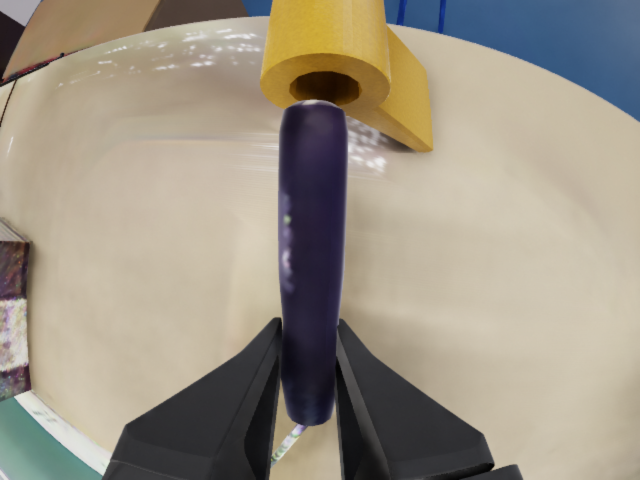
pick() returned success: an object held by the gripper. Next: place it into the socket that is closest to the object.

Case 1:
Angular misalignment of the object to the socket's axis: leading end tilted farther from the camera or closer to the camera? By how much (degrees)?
13° closer
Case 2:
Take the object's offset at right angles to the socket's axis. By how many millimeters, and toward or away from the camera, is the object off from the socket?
1.9 mm toward the camera.
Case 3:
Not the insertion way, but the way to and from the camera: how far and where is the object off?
1.9 mm too close to the camera
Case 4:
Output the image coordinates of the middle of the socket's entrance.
(325, 90)
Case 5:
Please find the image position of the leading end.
(314, 104)
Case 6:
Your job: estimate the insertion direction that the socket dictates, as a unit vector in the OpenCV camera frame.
[0.03, -1.00, 0.02]
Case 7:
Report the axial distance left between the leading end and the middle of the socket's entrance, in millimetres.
6.6
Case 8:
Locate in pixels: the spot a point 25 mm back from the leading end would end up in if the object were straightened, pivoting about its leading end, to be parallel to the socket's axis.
(311, 178)
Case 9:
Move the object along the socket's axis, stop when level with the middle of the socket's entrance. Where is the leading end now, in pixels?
(315, 87)
